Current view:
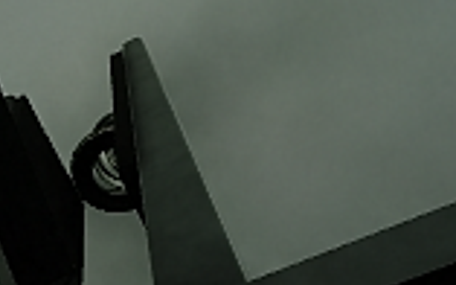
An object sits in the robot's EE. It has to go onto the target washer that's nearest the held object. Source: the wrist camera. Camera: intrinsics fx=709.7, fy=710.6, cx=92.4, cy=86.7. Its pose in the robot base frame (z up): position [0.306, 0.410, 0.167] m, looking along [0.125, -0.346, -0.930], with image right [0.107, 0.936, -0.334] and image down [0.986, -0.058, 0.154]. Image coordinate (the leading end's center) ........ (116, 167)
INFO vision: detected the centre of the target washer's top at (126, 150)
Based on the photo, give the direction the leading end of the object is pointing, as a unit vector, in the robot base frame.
[-0.20, -0.30, -0.93]
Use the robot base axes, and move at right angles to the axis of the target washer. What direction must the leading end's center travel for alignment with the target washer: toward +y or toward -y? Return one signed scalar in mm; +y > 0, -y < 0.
-4.5
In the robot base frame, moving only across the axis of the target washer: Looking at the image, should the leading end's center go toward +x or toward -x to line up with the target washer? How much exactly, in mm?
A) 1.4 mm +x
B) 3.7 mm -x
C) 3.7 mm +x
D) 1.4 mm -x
A
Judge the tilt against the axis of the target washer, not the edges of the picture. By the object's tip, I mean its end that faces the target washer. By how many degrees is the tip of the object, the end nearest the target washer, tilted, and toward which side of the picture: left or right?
18.7° to the left
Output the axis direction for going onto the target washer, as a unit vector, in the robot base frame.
[0.00, 0.00, -1.00]
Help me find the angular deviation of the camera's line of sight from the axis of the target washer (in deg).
22.0
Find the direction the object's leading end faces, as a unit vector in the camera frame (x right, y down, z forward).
[0.01, -0.33, 0.94]
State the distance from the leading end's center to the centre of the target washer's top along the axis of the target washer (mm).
21.3
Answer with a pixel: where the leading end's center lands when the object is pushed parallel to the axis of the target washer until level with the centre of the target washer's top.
(143, 144)
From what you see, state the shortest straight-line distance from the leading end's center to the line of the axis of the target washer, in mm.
4.7
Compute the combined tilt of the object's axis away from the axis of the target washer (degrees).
21.2
